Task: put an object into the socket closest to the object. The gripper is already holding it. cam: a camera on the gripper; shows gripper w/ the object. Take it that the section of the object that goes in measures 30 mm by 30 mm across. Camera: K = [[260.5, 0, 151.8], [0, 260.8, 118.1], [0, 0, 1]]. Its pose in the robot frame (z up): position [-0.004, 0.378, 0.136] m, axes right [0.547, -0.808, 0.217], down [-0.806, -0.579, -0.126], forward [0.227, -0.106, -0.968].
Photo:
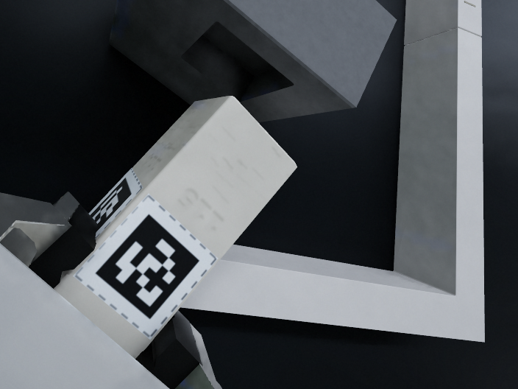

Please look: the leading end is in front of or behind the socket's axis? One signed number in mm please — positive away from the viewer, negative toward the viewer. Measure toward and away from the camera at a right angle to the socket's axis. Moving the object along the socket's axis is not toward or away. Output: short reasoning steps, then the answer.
Leading end at [240, 128], socket at [229, 69]
Gap along the axis ≈ 16.5 mm
Pushed straight in, it lands at [261, 90]
Its miss has a component of 4.8 px away from the viewer
Scale that way ≈ 1.48 px/mm
Offset = 4.8 / 1.48 = 3.2 mm
Answer: 3.2

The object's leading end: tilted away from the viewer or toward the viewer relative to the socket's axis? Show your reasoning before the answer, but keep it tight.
If it were straight, the object would be seen about 69° from end-on
It's seen about 72° from end-on
Its tail end leans 72 - 69 = 3° away from the viewer, so its leading end points toward the viewer
Answer: Toward

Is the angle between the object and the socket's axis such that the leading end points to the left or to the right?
Right

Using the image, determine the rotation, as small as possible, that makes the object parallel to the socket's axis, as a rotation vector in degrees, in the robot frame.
[0, 7, 9]

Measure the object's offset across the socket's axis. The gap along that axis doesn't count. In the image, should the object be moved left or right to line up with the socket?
Left

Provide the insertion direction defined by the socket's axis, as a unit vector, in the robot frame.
[1.00, 0.00, 0.00]

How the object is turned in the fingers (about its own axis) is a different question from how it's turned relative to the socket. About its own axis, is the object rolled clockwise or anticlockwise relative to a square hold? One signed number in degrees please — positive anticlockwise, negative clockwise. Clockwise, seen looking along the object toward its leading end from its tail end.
-3

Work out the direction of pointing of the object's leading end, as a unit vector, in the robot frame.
[0.98, -0.15, 0.12]
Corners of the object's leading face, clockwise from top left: [195, 100], [232, 93], [299, 166], [245, 152]
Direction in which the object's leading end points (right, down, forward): [0.69, -0.72, 0.12]
